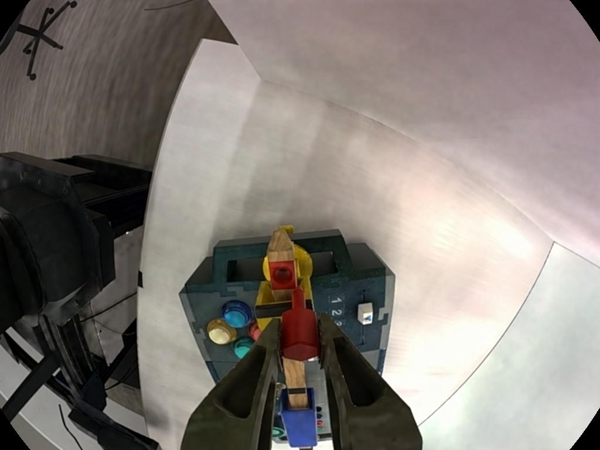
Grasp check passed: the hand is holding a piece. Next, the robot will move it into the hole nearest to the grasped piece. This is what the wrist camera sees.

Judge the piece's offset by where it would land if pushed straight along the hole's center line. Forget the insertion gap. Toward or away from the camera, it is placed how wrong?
Too far away from the camera
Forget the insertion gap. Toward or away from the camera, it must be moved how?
Toward the camera
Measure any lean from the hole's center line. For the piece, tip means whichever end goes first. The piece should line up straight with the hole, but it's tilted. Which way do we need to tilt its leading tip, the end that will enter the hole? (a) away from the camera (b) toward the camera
a
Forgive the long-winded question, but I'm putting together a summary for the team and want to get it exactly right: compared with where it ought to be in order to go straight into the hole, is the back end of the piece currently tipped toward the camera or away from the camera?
Away
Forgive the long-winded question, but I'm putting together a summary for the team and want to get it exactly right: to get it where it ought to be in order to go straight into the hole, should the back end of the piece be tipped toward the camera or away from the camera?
Toward
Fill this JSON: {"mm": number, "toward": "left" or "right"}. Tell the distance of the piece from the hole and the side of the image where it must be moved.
{"mm": 9.7, "toward": "left"}
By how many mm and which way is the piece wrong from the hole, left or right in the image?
9.7 mm right
